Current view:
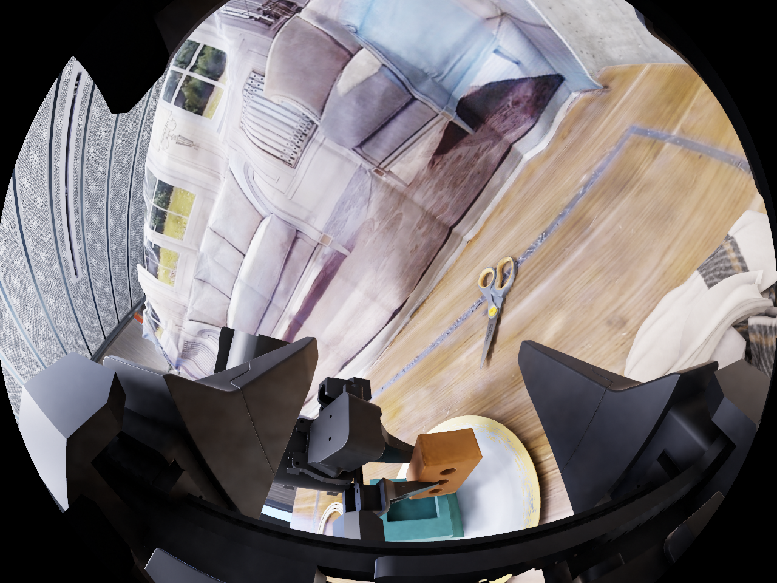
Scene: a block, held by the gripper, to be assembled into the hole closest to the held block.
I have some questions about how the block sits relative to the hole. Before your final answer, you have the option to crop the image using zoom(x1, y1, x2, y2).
zoom(330, 410, 470, 550)
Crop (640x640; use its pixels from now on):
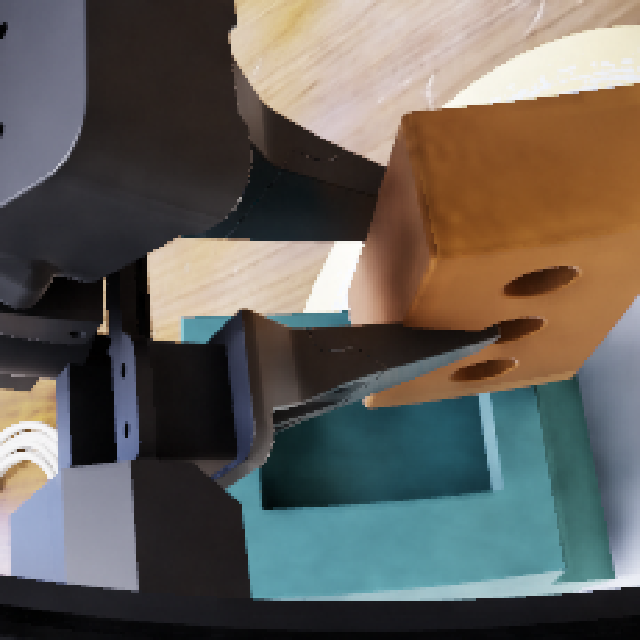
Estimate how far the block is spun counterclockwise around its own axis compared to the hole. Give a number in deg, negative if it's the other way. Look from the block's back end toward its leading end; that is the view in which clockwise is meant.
4
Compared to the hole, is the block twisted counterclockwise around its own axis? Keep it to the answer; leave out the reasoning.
yes
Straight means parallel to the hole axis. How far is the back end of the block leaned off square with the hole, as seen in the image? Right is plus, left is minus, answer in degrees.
4°
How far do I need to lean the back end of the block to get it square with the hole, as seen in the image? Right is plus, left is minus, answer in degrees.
-4°
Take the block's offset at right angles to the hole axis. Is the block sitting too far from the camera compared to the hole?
Yes
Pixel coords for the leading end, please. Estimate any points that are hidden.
(458, 338)
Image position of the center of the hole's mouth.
(376, 434)
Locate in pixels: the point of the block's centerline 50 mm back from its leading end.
(499, 265)
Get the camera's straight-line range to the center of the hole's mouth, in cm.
33.8 cm
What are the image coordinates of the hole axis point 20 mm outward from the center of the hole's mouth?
(382, 412)
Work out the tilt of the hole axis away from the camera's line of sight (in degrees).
17°
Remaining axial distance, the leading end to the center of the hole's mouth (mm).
Unclear at this size: about 0 to 13 mm. A closer look would help.
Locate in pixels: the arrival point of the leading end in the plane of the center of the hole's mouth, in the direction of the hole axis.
(456, 344)
